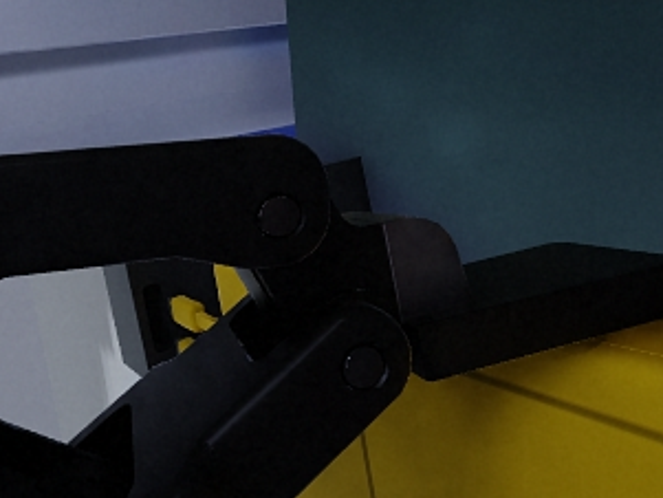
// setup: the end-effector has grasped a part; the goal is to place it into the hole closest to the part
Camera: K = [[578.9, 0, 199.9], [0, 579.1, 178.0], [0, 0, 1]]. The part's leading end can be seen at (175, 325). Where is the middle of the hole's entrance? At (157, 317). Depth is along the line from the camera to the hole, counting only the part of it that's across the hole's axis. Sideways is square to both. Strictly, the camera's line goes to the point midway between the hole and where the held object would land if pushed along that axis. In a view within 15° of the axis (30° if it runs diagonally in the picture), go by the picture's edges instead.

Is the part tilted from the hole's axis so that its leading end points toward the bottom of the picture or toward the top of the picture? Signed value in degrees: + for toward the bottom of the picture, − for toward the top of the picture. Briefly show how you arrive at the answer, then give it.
Leading end at (175, 325)
50 mm back along its center line: (237, 359)
If it were straight, that would be at (236, 354)
The difference has a component of 4.0 px toward the bottom of the picture
At about 3.41 px/mm, that's 4.0 / 3.41 = 1.2 mm
Its tail end leans asin(1.2 / 50) = 1° that way, so its leading end points toward the top of the picture
Final answer: -1

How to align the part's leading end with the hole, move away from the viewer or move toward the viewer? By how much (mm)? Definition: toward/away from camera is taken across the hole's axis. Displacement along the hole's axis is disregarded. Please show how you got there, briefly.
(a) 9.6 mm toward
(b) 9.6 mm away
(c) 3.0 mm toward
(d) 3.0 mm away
Leading end at (175, 325), hole at (157, 317)
Gap along the axis ≈ 12.2 mm
Pushed straight in, it lands at (164, 320)
Its miss has a component of 7.0 px away from the viewer
Scale that way ≈ 2.31 px/mm
Offset = 7.0 / 2.31 = 3.0 mm
Final answer: c

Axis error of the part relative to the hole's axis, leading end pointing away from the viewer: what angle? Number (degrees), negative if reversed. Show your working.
Leading end at (175, 325)
50 mm back along its center line: (237, 359)
If it were straight, that would be at (236, 354)
The difference has a component of 2.7 px away from the viewer
At about 2.88 px/mm, that's 2.7 / 2.88 = 0.9 mm
Its tail end leans asin(0.9 / 50) = 1° that way, so its leading end points toward the viewer
Final answer: -1

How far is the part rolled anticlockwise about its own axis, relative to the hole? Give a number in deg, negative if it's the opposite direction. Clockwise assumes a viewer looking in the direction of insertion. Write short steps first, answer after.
Across its leading end, its midline runs from (169, 297) to (180, 354)
Matched to the hole, that would run from (169, 297) to (181, 354)
So it's rolled about 1° clockwise
Final answer: -1

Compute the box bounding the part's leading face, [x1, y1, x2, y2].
[167, 296, 183, 355]

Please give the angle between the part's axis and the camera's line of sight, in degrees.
25

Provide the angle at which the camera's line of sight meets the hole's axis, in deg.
22
